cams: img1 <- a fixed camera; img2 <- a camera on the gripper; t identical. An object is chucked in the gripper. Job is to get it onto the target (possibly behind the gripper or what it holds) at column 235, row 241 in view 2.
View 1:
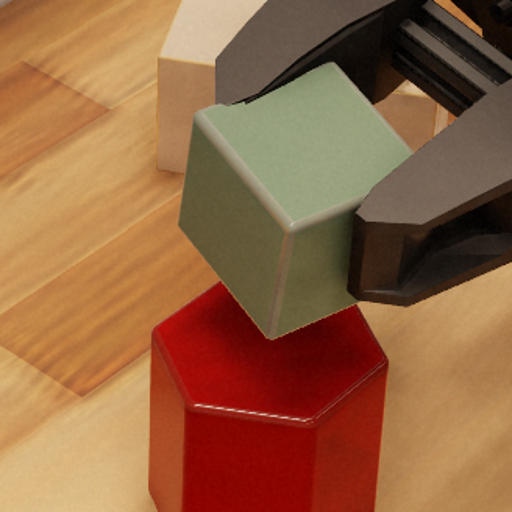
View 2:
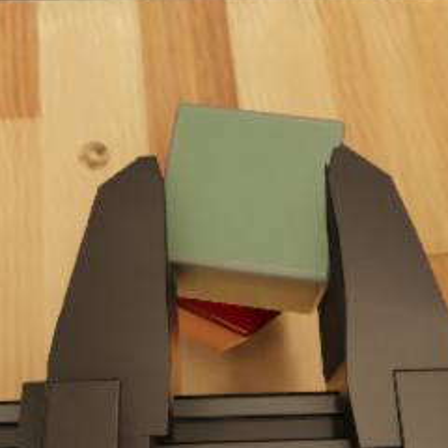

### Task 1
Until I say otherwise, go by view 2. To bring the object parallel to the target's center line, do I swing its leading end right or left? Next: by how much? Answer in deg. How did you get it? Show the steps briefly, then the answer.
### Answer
Leading end at (249, 235)
20 mm back along its center line: (248, 202)
If it were straight, that would be at (268, 206)
The difference has a component of 20.3 px left
At about 5.59 px/mm, that's 20.3 / 5.59 = 3.6 mm
Its tail end leans asin(3.6 / 20) = 10° that way, so its leading end points right
=> left, 10°

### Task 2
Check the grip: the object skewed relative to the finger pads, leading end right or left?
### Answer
right

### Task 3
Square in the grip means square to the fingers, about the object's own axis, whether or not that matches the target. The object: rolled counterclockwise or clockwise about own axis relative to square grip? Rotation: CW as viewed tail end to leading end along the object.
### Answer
clockwise

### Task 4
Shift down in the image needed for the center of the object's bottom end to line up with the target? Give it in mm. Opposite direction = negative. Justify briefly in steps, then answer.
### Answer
Leading end at (249, 235), target at (235, 241)
Gap along the axis ≈ 18.2 mm
Pushed straight on, it lands at (235, 256)
Its miss has a component of 15.1 px down in the image
Scale that way ≈ 4.31 px/mm
Offset = 15.1 / 4.31 = 3.5 mm
=> -3.5
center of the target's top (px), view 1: (270, 343)
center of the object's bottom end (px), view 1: (290, 255)
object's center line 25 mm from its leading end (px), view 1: (311, 156)
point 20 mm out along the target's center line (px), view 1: (275, 255)
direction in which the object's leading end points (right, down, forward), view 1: [-0.14, 0.64, 0.75]
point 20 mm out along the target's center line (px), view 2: (251, 216)
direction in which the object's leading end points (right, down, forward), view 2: [0.04, 0.38, 0.92]
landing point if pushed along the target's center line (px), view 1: (285, 335)
